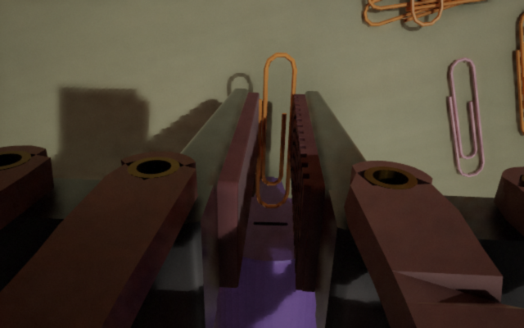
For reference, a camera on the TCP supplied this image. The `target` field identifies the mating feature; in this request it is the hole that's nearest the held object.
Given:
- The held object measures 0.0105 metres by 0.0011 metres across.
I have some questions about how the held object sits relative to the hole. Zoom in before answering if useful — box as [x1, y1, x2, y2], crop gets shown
[170, 50, 370, 250]
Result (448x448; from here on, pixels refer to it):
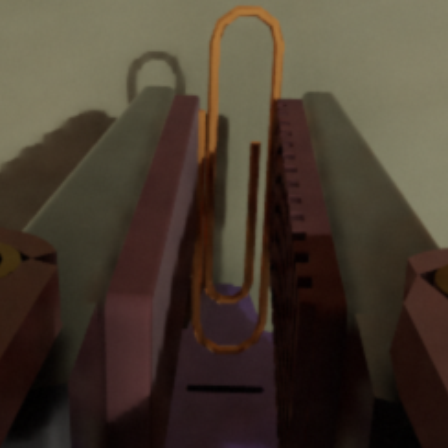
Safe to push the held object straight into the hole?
No. Turn the held object 4 degrees clockwise, as seen from its back end. Then push it straight in.
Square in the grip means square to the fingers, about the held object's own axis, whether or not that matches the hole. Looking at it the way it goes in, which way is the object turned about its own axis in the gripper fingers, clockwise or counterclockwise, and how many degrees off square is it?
6° counterclockwise
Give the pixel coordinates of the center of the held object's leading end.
(227, 353)
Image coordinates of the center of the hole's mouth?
(224, 389)
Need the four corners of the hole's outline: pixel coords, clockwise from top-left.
(185, 384), (264, 386), (264, 393), (184, 391)
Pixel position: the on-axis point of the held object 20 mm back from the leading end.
(233, 220)
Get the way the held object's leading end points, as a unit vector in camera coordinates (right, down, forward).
[-0.03, 0.91, 0.41]
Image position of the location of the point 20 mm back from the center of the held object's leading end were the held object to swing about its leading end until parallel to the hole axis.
(231, 219)
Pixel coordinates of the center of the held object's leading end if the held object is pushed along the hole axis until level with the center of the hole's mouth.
(226, 388)
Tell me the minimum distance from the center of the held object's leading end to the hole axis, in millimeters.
0.3 mm
